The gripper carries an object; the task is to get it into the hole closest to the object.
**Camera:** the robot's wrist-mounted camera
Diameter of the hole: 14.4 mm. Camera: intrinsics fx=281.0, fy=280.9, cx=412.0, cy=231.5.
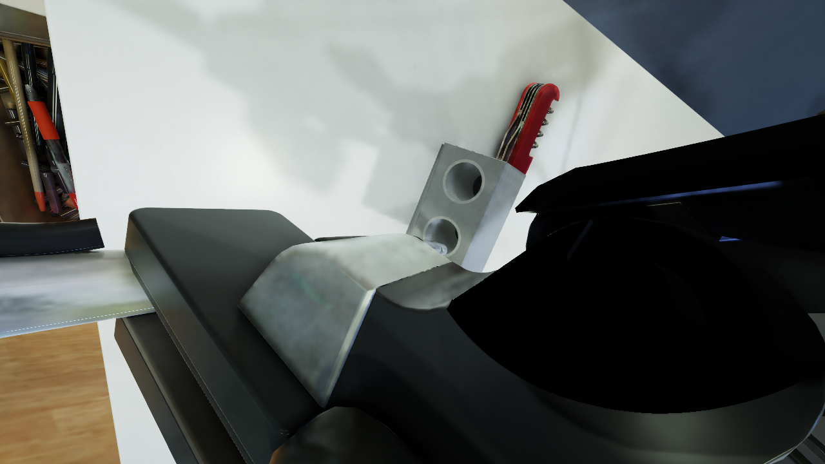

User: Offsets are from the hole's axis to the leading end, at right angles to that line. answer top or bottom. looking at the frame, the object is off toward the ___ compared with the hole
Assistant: bottom
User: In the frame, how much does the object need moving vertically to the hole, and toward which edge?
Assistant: 5 mm, toward the top edge
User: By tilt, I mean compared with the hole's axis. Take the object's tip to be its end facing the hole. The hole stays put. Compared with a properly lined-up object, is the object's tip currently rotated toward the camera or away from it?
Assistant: The tip is rotated 4.5° toward the camera.
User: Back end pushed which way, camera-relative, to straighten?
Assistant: Toward the camera.
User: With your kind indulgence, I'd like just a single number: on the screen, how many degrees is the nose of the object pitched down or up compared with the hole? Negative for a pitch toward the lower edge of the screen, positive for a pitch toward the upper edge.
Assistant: -4.9°
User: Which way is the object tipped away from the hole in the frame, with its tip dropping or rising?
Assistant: dropping
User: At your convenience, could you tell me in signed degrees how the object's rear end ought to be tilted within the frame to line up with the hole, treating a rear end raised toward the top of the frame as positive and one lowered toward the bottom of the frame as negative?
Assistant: -4.9°
